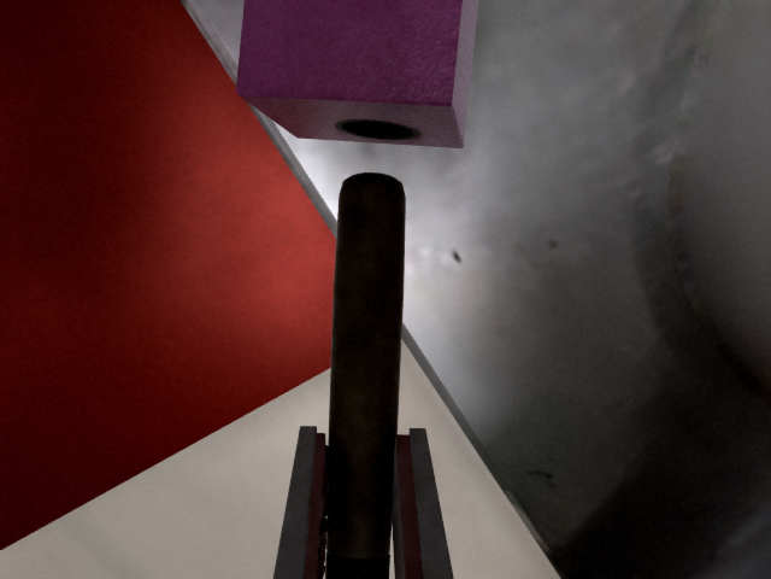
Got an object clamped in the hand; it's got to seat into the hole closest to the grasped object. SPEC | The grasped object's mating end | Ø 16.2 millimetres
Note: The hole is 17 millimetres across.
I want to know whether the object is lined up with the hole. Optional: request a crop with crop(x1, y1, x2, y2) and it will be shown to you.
crop(190, 20, 630, 460)
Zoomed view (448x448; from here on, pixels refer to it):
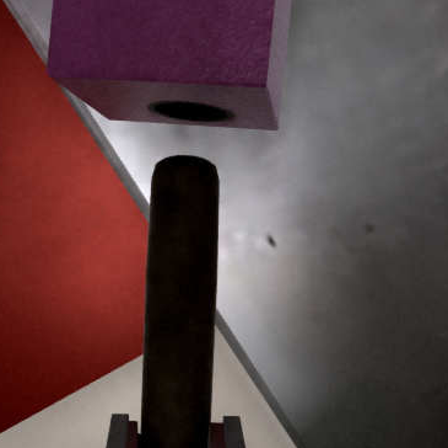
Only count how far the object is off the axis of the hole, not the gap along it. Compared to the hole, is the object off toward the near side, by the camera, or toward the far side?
Toward the far side, 3.3 mm.
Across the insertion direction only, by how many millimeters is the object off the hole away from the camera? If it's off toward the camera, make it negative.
+3.3 mm
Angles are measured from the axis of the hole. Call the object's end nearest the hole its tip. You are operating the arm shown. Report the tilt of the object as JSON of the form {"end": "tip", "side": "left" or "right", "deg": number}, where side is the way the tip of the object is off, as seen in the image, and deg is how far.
{"end": "tip", "side": "left", "deg": 3}
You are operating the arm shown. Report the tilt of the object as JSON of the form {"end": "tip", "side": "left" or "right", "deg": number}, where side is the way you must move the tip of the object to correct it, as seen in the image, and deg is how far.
{"end": "tip", "side": "right", "deg": 3}
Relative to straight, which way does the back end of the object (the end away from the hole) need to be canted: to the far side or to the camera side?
Far side
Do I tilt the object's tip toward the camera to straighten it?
Yes.
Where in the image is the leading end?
(186, 163)
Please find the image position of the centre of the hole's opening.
(191, 112)
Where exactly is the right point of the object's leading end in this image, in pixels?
(217, 165)
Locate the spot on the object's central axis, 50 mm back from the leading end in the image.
(177, 379)
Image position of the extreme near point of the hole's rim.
(192, 103)
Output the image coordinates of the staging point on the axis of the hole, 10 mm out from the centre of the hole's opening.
(186, 155)
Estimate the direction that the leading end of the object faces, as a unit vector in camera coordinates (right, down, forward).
[0.03, -0.98, 0.17]
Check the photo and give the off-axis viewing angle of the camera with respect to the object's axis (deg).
71°
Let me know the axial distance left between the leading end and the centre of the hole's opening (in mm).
11.4 mm
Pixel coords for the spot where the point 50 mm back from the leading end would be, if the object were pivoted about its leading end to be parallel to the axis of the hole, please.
(165, 375)
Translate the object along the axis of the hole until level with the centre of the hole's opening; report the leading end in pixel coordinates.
(190, 115)
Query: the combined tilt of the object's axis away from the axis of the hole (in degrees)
12°
